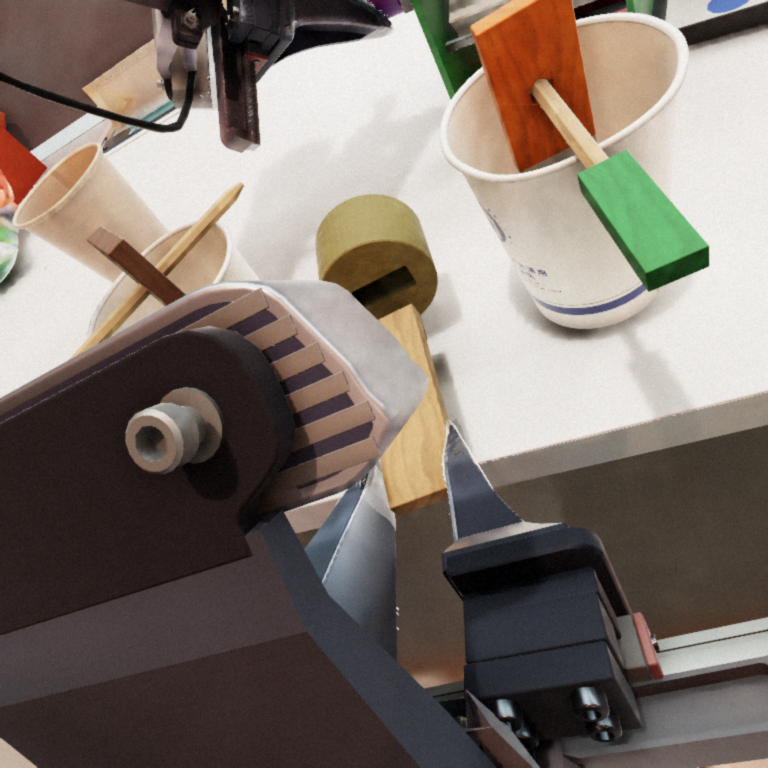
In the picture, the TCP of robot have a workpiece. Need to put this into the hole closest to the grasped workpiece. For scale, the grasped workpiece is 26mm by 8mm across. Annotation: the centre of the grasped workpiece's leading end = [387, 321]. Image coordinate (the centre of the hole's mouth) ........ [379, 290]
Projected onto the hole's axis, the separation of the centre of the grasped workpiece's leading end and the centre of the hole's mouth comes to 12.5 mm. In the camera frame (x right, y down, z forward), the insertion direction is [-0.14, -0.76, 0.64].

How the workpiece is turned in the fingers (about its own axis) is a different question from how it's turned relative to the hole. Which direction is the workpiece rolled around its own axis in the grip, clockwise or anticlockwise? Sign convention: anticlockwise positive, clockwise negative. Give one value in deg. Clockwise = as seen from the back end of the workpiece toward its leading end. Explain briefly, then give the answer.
Across its leading end, its midline runs from [360, 334] to [415, 307]
Square in the fingers, that would run from [360, 334] to [415, 308]
So it's rolled about 1° anticlockwise
Final answer: 1

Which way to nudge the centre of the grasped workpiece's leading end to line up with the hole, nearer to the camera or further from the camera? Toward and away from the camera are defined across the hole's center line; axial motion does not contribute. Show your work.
Leading end at [387, 321], hole at [379, 290]
Gap along the axis ≈ 12.5 mm
Pushed straight in, it lands at [383, 301]
Its miss has a component of 11.3 px further from the camera
Scale that way ≈ 1.8 px/mm
Offset = 11.3 / 1.8 = 6.3 mm
Final answer: Nearer

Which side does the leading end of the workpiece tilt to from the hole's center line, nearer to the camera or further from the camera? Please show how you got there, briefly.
If it were straight, the workpiece would be seen about 44° from end-on
It's seen about 48° from end-on
Its back end leans 48 - 44 = 4° further from the camera, so its leading end points nearer to the camera
Final answer: Nearer

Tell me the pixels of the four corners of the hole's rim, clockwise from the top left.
[342, 297], [405, 264], [417, 284], [356, 314]

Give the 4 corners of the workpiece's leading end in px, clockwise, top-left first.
[355, 329], [411, 302], [419, 313], [365, 339]

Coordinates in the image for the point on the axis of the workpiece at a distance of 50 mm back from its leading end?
[410, 423]
